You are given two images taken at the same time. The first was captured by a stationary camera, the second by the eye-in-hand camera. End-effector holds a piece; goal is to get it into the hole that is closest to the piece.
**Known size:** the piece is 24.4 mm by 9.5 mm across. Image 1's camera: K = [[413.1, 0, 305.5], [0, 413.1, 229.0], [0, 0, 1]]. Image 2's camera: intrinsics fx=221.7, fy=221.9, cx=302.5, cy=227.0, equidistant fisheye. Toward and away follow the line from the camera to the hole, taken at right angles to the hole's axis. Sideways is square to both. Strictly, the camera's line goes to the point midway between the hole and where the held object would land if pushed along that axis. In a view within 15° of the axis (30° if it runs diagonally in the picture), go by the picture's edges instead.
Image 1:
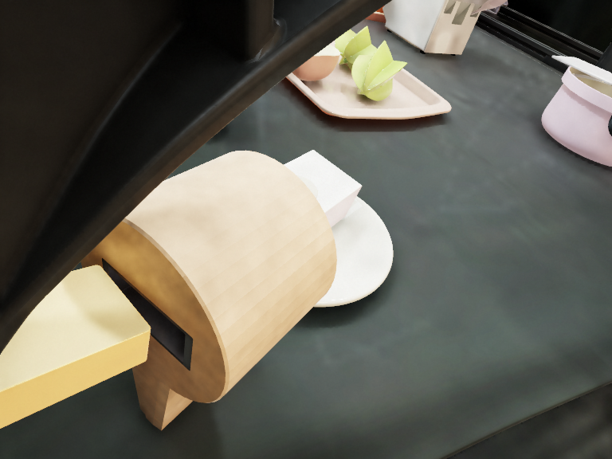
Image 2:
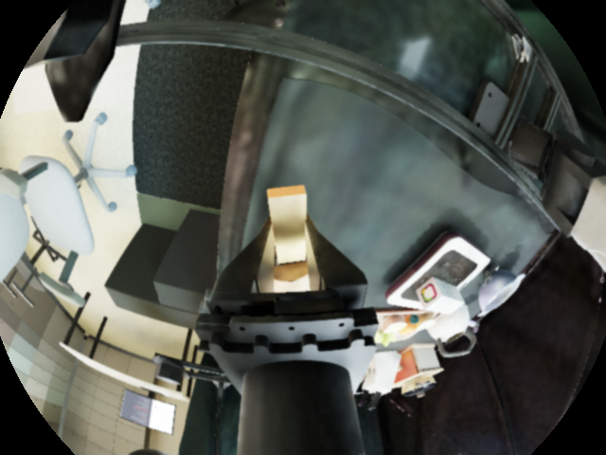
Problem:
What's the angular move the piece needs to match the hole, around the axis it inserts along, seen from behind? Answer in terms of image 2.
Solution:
5 degrees clockwise

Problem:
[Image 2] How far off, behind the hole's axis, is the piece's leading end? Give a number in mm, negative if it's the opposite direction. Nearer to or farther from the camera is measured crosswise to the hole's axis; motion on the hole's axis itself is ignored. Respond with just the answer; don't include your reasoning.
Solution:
-4

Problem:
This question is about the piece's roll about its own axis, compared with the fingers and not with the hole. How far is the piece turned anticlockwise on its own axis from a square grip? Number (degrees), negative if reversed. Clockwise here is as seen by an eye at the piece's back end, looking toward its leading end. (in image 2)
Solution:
6

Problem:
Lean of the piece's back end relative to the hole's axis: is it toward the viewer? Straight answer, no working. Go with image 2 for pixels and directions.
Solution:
yes

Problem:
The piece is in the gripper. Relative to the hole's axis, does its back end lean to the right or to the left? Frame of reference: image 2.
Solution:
right

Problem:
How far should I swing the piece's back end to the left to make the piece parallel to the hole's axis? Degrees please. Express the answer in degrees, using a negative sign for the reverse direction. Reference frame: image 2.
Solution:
8

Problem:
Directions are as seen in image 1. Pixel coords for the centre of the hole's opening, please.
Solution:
[145, 314]

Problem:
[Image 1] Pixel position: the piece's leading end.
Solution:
[123, 310]

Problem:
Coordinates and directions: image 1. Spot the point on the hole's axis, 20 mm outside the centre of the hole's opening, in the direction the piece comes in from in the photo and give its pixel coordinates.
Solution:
[63, 370]

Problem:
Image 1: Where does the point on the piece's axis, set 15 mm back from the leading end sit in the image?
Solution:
[49, 335]

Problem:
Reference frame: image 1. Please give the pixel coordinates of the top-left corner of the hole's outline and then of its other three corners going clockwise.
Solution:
[108, 265], [185, 334], [183, 362], [111, 296]

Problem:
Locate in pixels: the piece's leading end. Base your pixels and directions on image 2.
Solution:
[291, 257]

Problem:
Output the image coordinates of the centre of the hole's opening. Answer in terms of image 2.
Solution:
[290, 258]

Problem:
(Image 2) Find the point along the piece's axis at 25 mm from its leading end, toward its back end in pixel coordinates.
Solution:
[290, 240]

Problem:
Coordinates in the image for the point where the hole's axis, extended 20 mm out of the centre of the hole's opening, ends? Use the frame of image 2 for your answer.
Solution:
[285, 242]

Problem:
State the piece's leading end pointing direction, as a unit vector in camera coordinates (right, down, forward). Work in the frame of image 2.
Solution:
[0.00, 0.66, 0.75]

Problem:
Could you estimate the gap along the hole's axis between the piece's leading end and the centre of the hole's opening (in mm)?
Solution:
4

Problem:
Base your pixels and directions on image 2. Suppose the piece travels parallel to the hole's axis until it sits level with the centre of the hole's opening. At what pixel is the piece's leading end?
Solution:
[292, 260]

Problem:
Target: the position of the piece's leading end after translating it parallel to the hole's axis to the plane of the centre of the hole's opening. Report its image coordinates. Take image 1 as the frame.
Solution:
[139, 299]

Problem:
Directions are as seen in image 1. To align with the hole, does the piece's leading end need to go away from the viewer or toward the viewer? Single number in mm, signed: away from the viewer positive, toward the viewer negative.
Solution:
2
